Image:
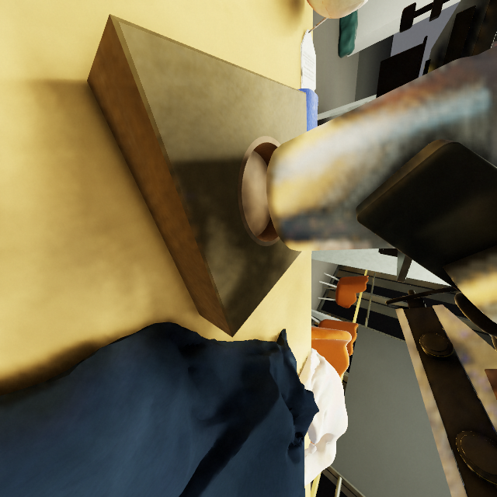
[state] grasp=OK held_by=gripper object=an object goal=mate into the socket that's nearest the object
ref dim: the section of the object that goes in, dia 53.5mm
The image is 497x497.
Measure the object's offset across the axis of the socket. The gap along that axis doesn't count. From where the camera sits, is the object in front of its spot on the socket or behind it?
in front

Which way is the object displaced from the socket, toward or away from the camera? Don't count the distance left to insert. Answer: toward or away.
toward

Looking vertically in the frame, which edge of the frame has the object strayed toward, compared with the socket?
The bottom edge

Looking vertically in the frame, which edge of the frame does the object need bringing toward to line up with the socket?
The top edge

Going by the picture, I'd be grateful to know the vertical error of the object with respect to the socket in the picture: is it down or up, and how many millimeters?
Down, 3.9 mm

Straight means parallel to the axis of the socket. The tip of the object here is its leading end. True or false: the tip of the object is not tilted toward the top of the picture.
True

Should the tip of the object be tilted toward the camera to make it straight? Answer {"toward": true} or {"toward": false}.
{"toward": false}
